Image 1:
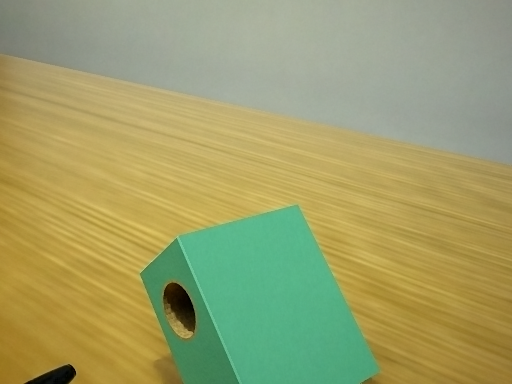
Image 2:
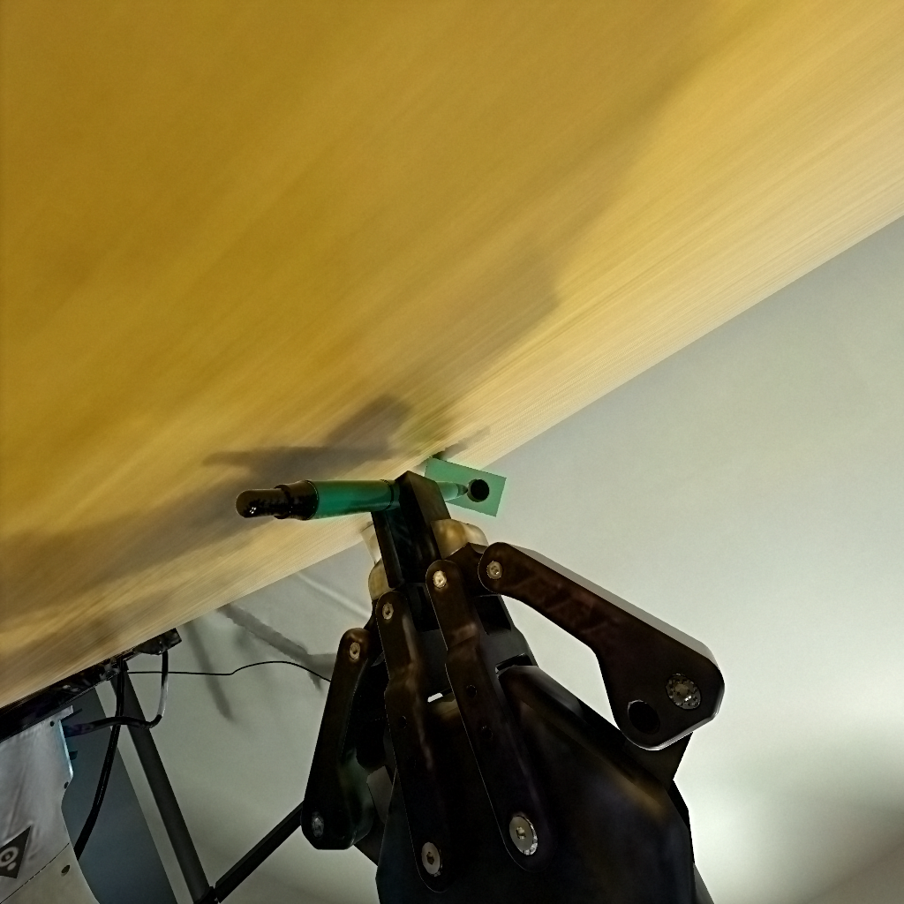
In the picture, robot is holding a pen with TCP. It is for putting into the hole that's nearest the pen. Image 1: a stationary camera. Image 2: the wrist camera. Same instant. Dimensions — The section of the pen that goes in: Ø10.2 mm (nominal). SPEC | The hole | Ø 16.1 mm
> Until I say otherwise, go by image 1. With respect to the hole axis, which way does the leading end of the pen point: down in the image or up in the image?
Up
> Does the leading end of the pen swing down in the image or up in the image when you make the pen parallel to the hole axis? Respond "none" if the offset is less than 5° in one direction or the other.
Down
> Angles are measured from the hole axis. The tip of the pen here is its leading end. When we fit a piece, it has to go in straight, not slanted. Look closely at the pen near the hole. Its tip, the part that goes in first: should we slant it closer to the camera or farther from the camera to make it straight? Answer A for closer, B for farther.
A
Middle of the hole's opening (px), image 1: (178,310)
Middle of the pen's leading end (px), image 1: (73,369)
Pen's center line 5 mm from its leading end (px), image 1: (56,381)
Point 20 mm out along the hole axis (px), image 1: (114,333)
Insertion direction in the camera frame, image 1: [0.75, -0.17, 0.64]
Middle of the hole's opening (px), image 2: (477,490)
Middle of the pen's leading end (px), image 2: (465,489)
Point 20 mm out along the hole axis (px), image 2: (475,491)
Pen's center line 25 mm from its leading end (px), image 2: (448,490)
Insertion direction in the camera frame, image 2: [0.15, 0.09, 0.99]
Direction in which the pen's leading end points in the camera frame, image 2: [0.41, 0.07, 0.91]
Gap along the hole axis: 33 mm
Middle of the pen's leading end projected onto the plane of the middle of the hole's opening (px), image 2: (470,488)
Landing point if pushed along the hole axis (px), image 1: (185,326)
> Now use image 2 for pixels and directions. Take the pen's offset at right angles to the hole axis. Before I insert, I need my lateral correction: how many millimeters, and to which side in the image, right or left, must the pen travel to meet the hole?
5 mm, right
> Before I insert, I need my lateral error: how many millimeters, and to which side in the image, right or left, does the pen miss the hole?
5 mm, left
